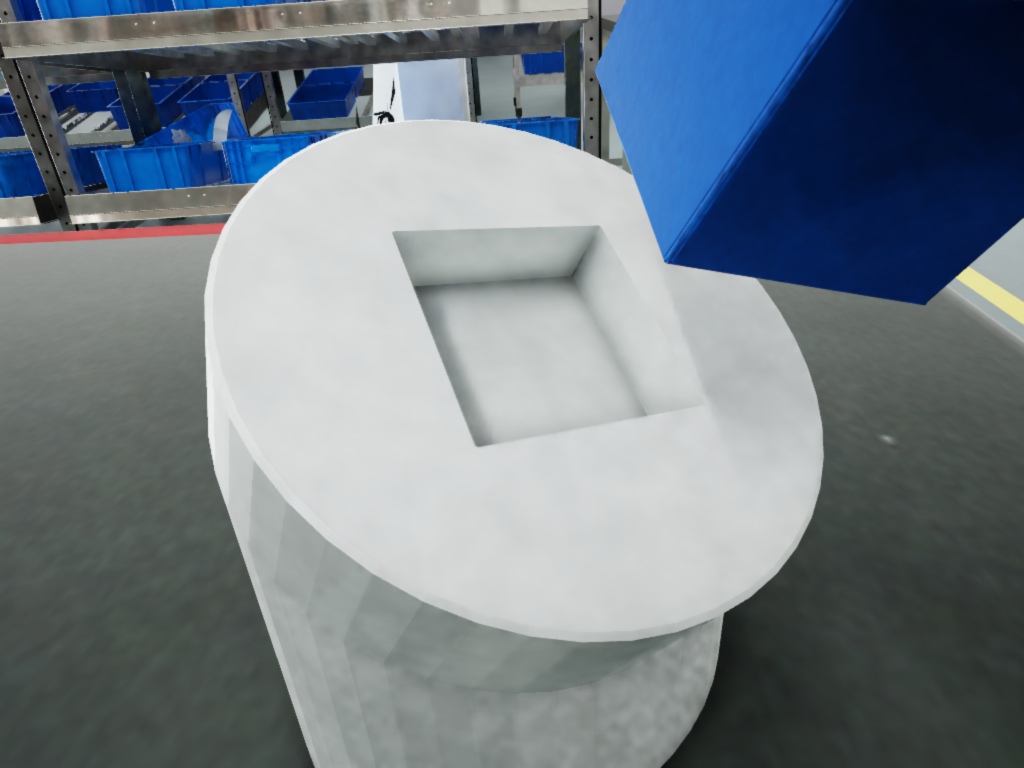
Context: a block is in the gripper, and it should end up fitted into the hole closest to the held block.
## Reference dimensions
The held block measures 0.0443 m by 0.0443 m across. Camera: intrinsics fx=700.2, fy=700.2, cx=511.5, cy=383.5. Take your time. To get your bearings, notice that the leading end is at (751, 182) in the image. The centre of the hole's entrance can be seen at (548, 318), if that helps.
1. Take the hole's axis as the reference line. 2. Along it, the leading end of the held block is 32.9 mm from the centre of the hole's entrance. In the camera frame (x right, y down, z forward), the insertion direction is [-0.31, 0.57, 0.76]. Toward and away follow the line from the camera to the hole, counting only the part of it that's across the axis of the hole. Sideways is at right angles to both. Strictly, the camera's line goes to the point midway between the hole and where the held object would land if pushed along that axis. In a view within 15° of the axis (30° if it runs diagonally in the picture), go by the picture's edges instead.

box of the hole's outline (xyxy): [391, 225, 705, 447]
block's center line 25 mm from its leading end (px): (864, 24)
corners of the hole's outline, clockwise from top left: (391, 231), (600, 225), (705, 405), (475, 447)
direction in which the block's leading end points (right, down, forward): [-0.32, 0.58, 0.75]
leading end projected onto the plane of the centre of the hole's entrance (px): (652, 319)
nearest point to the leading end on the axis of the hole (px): (630, 168)
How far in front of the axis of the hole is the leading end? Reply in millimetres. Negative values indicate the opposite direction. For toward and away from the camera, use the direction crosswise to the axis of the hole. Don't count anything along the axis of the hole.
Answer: -15
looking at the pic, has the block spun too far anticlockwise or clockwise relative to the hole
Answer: clockwise
